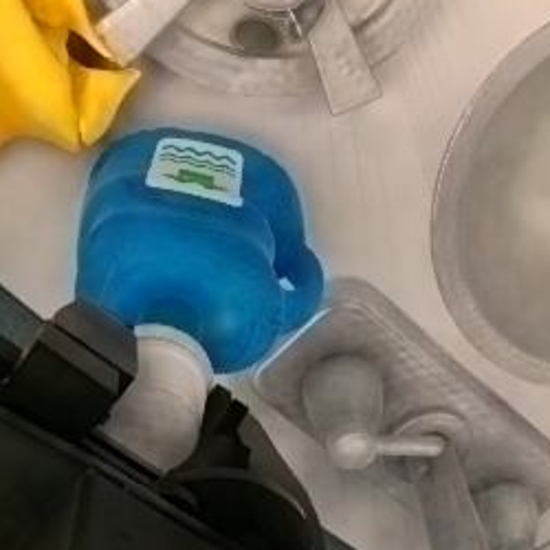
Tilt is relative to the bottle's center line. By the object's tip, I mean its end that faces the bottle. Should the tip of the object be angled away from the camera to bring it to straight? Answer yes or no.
no

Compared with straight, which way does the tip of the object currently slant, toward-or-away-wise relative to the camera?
Away from the camera

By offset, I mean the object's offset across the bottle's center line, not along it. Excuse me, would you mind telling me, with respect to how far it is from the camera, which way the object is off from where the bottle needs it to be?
Too near the camera

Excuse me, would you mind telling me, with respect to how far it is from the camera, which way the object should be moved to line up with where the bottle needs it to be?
Farther from the camera

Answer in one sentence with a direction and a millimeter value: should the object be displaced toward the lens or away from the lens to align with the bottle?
It should be displaced 3.1 mm away from the lens.

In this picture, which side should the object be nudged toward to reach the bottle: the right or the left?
It should be nudged toward the right.

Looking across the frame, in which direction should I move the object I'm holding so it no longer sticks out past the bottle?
To the right.

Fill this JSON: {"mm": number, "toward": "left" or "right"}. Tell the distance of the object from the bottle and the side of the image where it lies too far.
{"mm": 1.7, "toward": "left"}

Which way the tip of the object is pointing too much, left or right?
It points too much to the left.

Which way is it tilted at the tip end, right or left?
left

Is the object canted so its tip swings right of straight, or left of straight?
Left
